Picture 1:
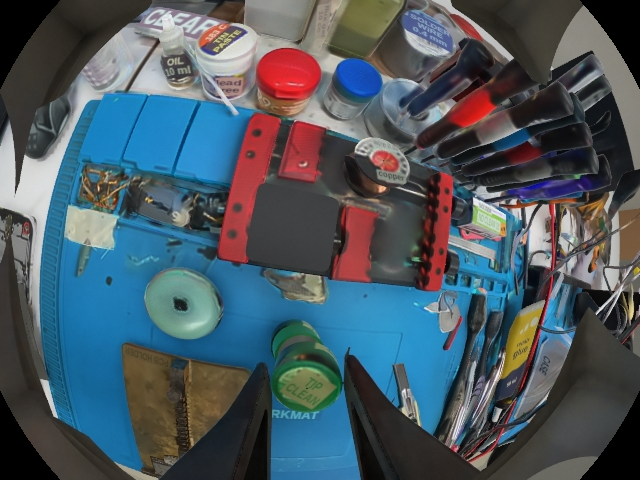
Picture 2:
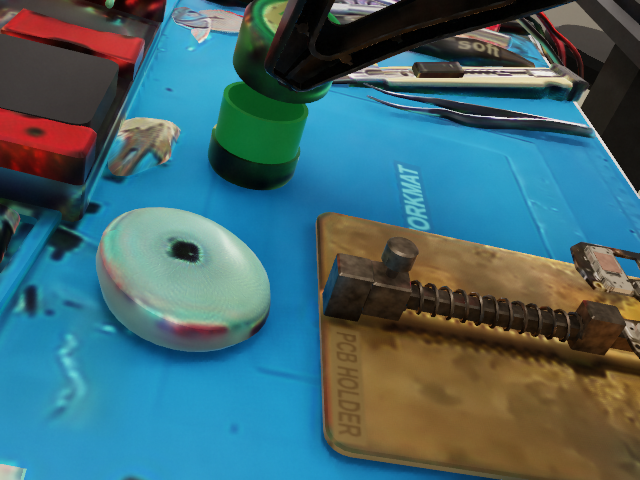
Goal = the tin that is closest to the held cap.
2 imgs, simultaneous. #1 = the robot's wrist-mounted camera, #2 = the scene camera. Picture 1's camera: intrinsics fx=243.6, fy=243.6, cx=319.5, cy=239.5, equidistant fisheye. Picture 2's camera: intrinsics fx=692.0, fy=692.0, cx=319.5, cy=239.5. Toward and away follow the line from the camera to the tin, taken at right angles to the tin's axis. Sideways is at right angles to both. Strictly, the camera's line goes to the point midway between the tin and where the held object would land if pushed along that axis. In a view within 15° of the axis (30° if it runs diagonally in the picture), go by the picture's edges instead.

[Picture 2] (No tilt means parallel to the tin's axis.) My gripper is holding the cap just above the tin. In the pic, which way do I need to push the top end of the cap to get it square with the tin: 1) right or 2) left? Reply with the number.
2
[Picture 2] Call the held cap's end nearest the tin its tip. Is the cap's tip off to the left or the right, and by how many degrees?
The left, 3°
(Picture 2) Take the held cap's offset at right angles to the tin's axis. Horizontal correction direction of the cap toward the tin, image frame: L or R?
L
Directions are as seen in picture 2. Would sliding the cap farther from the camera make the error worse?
Yes
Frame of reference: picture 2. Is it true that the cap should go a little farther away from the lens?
No
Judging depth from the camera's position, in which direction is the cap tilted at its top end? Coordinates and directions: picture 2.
Toward the camera's position
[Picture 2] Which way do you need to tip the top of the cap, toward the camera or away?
away
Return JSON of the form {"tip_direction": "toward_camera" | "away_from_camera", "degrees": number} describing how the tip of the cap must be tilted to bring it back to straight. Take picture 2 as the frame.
{"tip_direction": "toward_camera", "degrees": 11}
